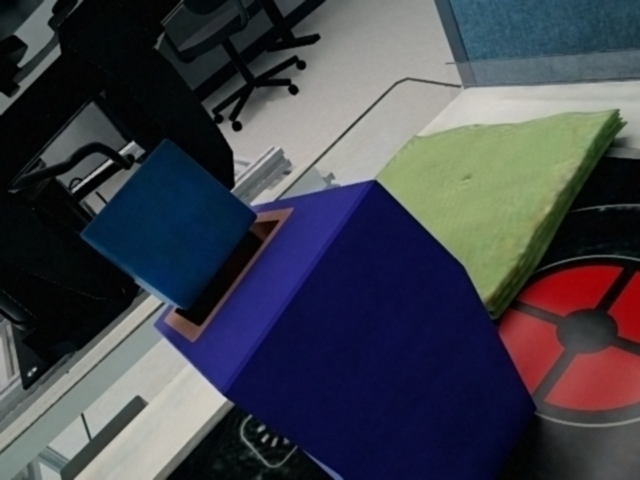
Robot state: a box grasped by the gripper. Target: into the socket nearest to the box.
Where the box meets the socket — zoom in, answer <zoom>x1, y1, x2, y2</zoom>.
<zoom>80, 140, 310, 370</zoom>
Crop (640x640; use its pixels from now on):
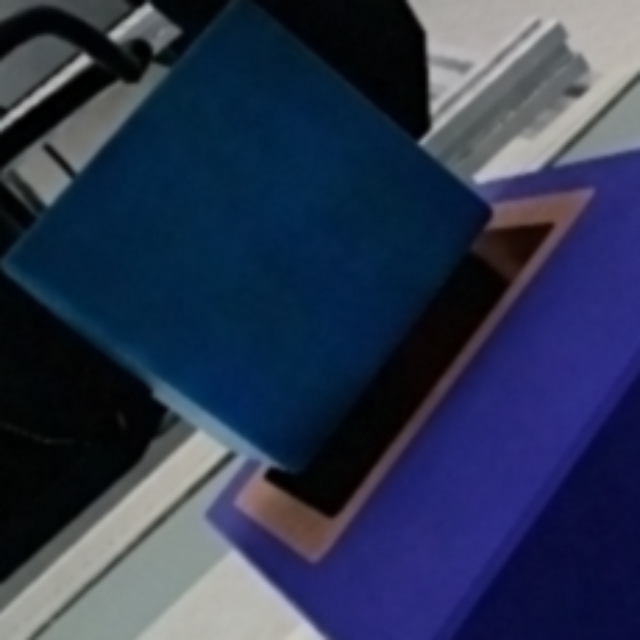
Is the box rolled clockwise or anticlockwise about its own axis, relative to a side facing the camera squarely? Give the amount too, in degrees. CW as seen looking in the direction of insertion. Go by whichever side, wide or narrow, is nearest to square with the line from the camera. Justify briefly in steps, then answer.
Across its leading end, its midline runs from (262, 466) to (450, 220)
Square to the camera, that would run from (258, 462) to (456, 220)
So it's rolled about 9° anticlockwise
Final answer: anticlockwise, 9 degrees
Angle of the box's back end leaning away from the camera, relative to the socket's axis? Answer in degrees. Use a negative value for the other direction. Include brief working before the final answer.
If it were straight, the box would be seen about 78° from end-on
It's seen about 78° from end-on
Its back end leans 78 - 78 = 0°
Final answer: 0
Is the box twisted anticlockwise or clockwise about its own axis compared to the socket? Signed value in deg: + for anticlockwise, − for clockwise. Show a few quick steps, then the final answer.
Across its leading end, its midline runs from (262, 466) to (450, 220)
Matched to the socket, that would run from (261, 465) to (451, 220)
So it's rolled about 2° anticlockwise
Final answer: 2
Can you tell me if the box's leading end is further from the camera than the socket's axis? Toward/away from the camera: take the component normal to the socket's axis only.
no
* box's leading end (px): (359, 339)
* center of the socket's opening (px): (399, 358)
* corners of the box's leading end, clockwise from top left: (406, 229), (502, 209), (298, 481), (233, 453)
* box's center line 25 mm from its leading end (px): (146, 173)
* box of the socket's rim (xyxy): [261, 220, 560, 523]
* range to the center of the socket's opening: 14.6 cm
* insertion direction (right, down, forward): [0.71, 0.62, 0.33]
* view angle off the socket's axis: 77 degrees
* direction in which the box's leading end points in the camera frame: [0.71, 0.62, 0.34]
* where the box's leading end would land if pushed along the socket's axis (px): (397, 369)
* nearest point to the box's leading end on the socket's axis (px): (362, 329)
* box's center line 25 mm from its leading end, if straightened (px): (146, 173)
